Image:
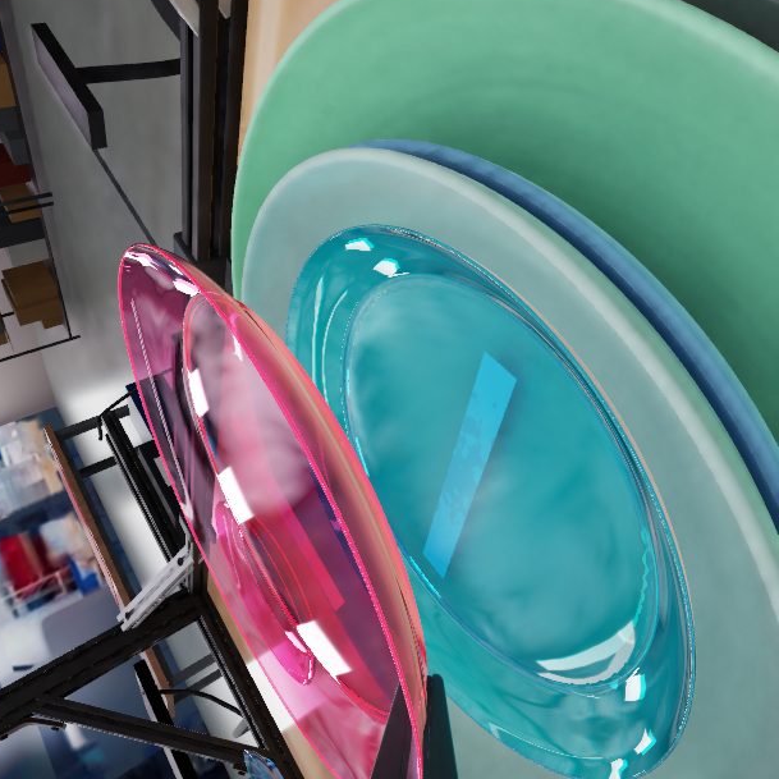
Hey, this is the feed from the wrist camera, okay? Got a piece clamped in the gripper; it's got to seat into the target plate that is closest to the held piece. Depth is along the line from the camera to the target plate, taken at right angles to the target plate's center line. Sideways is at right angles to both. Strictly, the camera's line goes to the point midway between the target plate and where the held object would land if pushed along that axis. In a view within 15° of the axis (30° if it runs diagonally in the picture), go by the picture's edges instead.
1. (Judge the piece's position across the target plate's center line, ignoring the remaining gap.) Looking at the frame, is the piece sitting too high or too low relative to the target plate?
Too high
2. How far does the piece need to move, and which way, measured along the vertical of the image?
22.2 mm toward the bottom
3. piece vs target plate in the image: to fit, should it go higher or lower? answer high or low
low
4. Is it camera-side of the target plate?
No.
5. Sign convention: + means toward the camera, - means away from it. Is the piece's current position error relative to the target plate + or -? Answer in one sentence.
The error is -.
